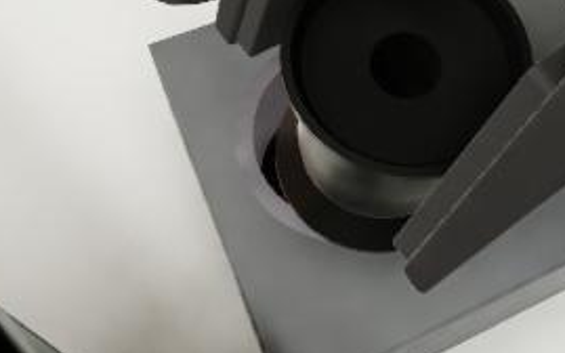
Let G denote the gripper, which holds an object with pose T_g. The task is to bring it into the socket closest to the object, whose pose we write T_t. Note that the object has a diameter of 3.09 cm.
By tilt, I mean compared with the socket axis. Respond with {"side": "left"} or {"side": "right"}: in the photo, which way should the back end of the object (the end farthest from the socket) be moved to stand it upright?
{"side": "left"}

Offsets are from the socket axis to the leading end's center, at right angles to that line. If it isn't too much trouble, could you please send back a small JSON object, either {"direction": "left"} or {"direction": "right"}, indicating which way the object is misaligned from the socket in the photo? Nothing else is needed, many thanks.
{"direction": "right"}

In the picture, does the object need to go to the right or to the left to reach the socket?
It needs to go to the left.

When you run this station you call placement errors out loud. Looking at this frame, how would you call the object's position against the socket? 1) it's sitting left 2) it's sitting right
2

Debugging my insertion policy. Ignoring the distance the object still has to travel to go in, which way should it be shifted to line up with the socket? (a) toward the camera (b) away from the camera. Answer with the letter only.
b

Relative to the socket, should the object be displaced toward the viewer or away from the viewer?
Away from the viewer

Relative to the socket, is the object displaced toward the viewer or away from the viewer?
Toward the viewer
